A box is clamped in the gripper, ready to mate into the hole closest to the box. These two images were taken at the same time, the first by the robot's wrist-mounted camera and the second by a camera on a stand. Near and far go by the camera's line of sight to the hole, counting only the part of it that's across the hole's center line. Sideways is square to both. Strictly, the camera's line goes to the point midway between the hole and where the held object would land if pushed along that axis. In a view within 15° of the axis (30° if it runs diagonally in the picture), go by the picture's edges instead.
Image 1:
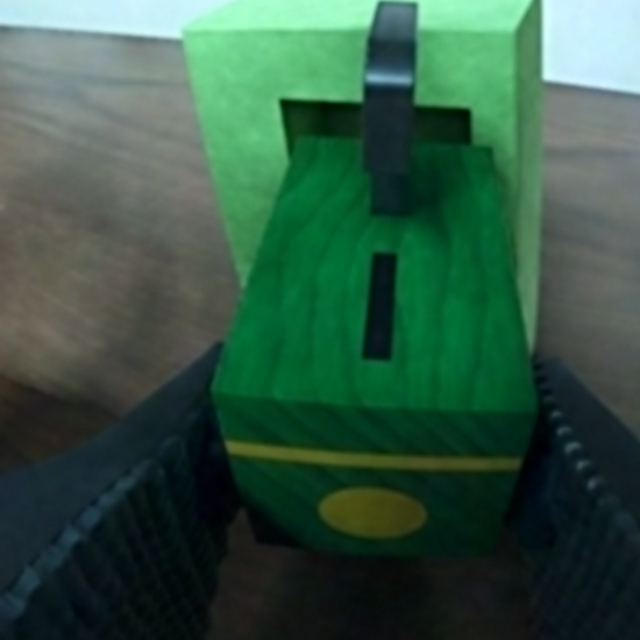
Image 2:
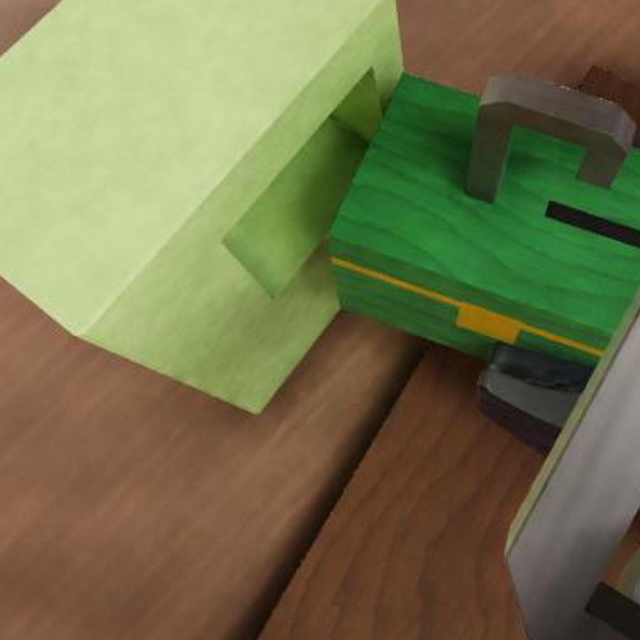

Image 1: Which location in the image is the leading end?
[391, 225]
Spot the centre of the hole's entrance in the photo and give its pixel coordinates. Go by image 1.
[379, 197]
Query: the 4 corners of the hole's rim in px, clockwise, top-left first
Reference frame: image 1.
[278, 98], [470, 108], [476, 288], [308, 265]
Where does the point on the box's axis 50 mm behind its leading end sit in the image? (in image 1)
[374, 466]
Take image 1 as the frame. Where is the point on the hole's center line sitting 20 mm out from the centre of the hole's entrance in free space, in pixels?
[338, 259]
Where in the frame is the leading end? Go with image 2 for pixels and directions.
[369, 194]
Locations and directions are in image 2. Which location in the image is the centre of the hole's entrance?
[319, 191]
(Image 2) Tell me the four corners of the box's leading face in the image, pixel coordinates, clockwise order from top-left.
[402, 70], [400, 165], [338, 307], [326, 234]
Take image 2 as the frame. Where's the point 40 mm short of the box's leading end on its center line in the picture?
[585, 268]
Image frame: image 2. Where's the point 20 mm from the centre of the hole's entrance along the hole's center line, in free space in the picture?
[410, 255]
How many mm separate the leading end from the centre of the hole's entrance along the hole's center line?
7.2 mm
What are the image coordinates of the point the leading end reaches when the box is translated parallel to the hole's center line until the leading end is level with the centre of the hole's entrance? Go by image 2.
[337, 172]
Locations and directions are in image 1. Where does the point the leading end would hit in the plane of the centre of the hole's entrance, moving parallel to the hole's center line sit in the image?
[404, 204]
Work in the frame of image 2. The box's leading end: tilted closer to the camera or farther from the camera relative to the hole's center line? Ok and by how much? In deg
closer, 5°
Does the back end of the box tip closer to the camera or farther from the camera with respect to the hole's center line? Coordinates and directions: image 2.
farther
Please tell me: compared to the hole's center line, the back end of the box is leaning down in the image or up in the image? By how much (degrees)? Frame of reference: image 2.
up, 15°
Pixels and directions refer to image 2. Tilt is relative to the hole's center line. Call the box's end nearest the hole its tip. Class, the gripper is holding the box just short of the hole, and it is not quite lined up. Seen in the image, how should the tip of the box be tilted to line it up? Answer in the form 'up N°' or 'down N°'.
up 15°
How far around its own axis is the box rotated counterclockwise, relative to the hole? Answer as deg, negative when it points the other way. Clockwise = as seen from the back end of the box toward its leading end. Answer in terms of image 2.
-7
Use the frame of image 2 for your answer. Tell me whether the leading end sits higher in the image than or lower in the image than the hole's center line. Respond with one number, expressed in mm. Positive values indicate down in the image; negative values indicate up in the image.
-4.5
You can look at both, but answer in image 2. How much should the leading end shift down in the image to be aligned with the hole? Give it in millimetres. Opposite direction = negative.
4.5
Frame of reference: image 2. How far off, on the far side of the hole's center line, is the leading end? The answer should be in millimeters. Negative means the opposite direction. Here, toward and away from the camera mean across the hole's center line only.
2.0
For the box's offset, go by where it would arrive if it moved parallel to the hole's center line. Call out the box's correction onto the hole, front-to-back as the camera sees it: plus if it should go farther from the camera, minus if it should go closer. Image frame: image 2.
-2.0 mm
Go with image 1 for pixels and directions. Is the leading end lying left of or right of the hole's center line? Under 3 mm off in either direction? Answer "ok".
right
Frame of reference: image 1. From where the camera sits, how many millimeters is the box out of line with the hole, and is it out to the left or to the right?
4.7 mm, to the right
